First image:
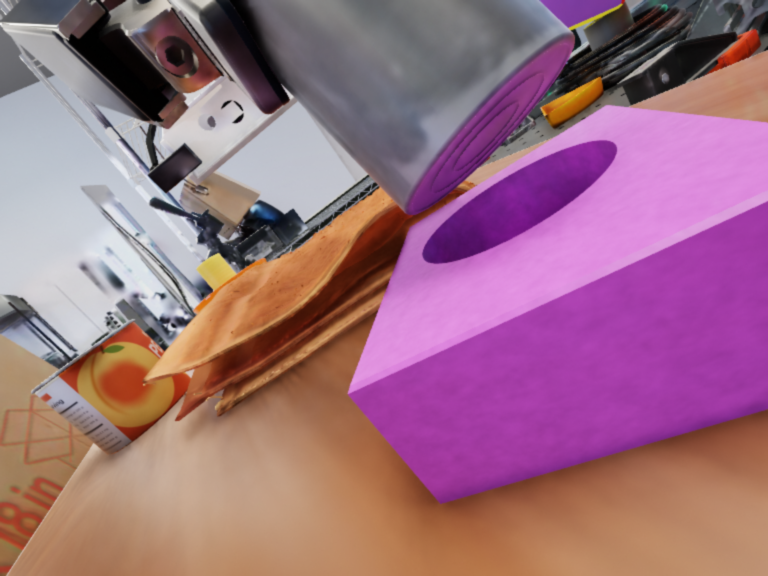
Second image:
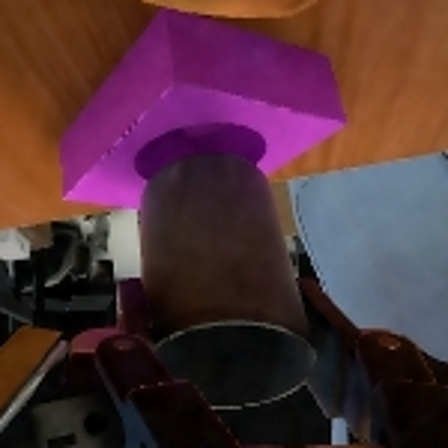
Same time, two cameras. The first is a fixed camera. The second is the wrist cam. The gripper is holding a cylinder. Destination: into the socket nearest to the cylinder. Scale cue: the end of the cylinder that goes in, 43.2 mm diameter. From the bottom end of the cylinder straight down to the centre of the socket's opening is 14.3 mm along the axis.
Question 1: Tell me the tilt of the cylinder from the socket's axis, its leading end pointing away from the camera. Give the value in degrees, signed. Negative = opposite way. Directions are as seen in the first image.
-18
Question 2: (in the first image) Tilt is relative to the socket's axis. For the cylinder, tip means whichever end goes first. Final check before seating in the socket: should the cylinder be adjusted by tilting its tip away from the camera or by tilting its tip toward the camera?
It should be adjusted by tilting its tip 18° away from the camera.
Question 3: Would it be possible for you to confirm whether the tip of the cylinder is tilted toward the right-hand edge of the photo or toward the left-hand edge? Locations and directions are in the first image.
It is tilted toward the right-hand edge.
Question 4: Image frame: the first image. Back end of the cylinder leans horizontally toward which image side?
Left
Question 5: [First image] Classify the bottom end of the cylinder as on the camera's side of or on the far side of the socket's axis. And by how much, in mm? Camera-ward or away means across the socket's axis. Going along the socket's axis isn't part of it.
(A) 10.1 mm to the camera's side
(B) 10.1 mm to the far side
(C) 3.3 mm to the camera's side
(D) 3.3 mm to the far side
C
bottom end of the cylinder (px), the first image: [485, 139]
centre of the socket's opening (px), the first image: [507, 201]
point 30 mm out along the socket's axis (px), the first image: [434, 75]
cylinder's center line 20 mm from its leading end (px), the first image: [417, 70]
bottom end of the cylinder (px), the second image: [205, 201]
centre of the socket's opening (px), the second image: [199, 158]
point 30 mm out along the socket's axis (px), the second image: [211, 241]
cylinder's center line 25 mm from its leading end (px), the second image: [212, 259]
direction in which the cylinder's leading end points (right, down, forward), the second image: [0.05, -0.71, 0.70]
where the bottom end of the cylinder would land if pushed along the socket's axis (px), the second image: [199, 163]
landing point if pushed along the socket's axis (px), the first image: [519, 199]
